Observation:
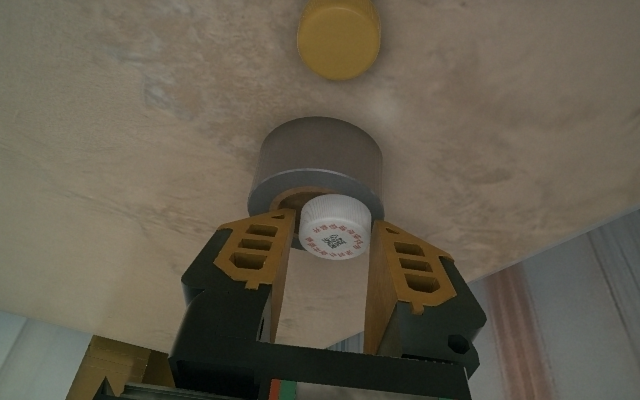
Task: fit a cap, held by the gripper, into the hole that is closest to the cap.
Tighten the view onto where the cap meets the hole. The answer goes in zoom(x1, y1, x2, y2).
zoom(230, 110, 450, 330)
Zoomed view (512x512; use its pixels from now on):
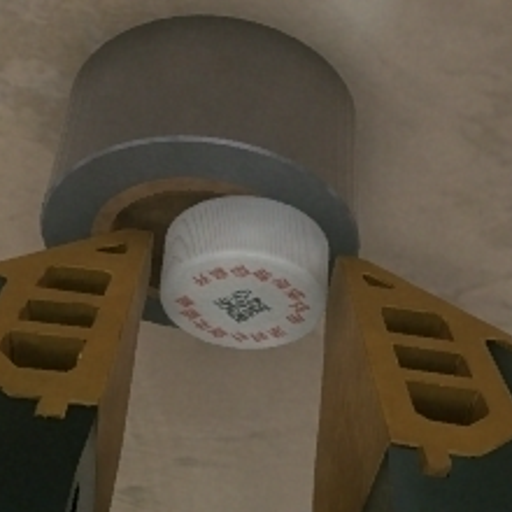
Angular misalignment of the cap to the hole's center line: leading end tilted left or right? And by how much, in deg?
Right, 0.5°
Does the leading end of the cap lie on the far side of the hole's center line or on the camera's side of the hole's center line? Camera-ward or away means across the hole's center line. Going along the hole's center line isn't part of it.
Camera's side
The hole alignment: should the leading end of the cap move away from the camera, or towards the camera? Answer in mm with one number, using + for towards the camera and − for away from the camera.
-2
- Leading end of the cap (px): (246, 249)
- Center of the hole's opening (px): (198, 248)
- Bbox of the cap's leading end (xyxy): [166, 195, 328, 296]
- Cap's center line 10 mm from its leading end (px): (243, 292)
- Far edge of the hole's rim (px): (195, 297)
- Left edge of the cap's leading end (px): (165, 241)
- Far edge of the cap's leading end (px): (240, 296)
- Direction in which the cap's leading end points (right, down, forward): [0.09, -0.76, 0.65]
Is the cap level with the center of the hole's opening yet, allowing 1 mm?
Yes
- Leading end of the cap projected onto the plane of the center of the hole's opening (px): (246, 246)
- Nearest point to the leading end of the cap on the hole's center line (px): (198, 250)
